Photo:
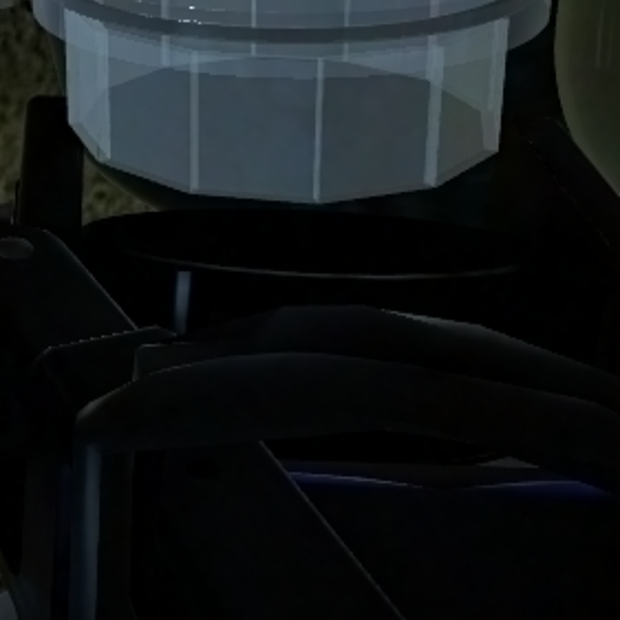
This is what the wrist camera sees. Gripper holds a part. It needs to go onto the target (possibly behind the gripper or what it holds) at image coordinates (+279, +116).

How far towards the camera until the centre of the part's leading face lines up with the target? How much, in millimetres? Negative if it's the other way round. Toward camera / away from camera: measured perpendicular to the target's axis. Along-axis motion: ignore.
-0.5
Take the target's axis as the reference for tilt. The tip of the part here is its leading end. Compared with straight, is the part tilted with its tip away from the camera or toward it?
It's tilted with its tip away from the camera.
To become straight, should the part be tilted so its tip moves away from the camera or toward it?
It should be tilted so its tip moves toward the camera.
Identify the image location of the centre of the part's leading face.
(306, 237)
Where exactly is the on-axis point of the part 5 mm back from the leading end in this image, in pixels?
(305, 278)
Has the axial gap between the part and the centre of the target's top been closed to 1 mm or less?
no
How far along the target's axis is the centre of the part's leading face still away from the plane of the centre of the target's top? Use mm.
15.0 mm
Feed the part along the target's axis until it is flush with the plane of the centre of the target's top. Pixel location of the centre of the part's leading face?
(310, 119)
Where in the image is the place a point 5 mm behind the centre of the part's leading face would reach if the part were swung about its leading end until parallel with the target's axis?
(305, 274)
